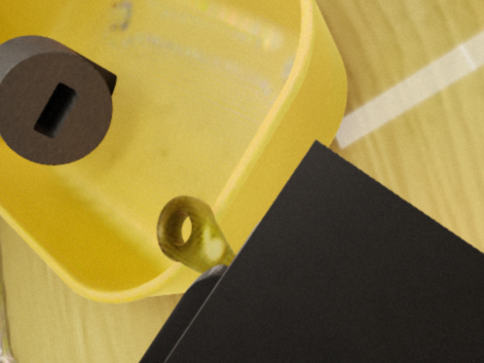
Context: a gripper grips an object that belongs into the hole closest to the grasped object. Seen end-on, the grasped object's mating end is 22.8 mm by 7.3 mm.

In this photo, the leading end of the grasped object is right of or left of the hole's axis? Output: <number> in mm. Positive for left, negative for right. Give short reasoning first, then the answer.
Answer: Leading end at [167, 211], hole at [56, 111]
Gap along the axis ≈ 123.1 mm
Pushed straight in, it lands at [62, 107]
Its miss has a component of 6.2 px right
Scale that way ≈ 2.0 px/mm
Offset = 6.2 / 2.0 = 3.1 mm
So: -3.1
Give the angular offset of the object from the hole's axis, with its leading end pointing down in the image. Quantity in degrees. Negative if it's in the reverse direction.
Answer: -10
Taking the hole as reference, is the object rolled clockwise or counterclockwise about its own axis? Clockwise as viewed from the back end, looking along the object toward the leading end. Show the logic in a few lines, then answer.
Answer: Across its leading end, its midline runs from [160, 224] to [174, 198]
Matched to the hole, that would run from [159, 224] to [176, 198]
So it's rolled about 9° counterclockwise
So: Counterclockwise
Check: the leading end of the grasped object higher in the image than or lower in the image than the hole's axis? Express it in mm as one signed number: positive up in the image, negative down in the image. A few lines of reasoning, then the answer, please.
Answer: Leading end at [167, 211], hole at [56, 111]
Gap along the axis ≈ 123.1 mm
Pushed straight in, it lands at [62, 107]
Its miss has a component of 2.9 px up in the image
Scale that way ≈ 1.93 px/mm
Offset = 2.9 / 1.93 = 1.5 mm
So: 1.5
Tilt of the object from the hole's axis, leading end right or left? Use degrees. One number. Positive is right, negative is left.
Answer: -7
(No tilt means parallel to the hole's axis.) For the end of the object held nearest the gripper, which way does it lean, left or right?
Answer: right
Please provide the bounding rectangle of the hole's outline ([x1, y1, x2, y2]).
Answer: [32, 81, 80, 139]
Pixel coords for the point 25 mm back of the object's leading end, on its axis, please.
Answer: [209, 252]
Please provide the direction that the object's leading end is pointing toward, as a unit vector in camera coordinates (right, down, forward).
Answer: [-0.64, -0.57, 0.52]
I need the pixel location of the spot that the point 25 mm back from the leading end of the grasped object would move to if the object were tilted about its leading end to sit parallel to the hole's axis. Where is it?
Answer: [201, 244]
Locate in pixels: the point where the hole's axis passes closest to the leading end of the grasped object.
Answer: [160, 217]
